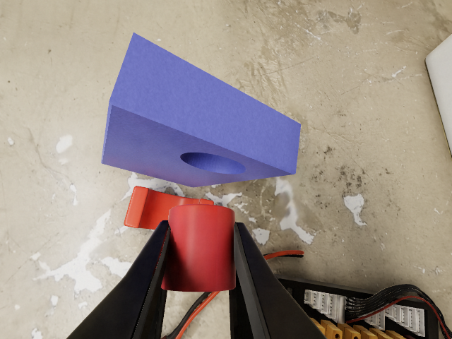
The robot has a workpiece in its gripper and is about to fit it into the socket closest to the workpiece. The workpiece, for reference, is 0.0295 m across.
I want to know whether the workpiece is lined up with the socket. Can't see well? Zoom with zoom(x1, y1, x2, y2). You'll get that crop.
zoom(110, 100, 310, 300)
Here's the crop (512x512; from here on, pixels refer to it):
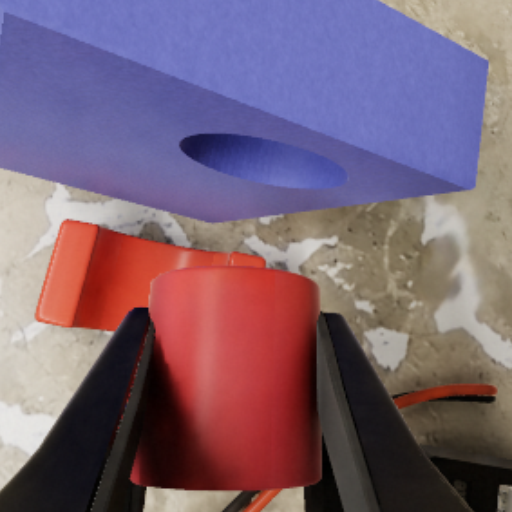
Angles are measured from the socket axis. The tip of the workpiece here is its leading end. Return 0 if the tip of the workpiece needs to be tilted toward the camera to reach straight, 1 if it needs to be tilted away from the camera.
0
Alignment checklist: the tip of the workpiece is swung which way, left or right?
left
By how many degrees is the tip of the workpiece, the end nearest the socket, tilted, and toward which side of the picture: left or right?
9° to the left
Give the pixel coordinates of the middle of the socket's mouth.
(264, 164)
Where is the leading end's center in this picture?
(236, 285)
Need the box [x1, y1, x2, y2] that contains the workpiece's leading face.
[151, 264, 320, 300]
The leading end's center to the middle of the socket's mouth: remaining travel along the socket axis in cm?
2.25 cm
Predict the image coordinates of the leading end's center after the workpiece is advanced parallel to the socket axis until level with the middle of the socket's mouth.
(261, 164)
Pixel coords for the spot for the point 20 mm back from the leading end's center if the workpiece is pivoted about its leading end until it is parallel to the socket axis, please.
(212, 404)
